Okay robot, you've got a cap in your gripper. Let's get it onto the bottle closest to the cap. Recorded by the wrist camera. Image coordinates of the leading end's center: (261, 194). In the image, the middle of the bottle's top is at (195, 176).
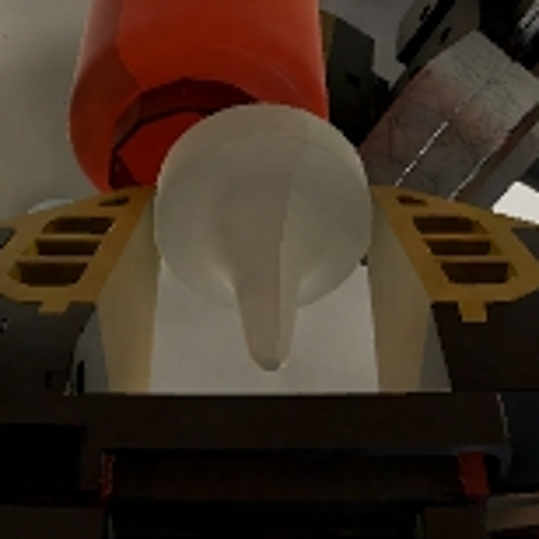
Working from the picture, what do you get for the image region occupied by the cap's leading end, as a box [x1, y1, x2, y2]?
[156, 100, 366, 279]
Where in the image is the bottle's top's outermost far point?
(196, 239)
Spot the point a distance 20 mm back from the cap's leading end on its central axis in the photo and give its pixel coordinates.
(265, 255)
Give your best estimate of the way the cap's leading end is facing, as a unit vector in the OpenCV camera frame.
[-0.06, -0.55, 0.84]
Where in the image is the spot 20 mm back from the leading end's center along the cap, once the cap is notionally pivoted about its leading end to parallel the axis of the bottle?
(263, 271)
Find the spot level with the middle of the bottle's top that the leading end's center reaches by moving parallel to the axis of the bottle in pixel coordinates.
(261, 176)
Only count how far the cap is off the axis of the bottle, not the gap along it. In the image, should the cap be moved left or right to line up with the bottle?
Left
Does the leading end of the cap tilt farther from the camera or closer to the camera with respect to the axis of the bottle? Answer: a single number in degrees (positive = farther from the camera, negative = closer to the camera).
11
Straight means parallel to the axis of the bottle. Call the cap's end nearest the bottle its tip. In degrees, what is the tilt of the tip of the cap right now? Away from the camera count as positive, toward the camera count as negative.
+11°
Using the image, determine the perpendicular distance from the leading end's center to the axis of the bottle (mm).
12.9
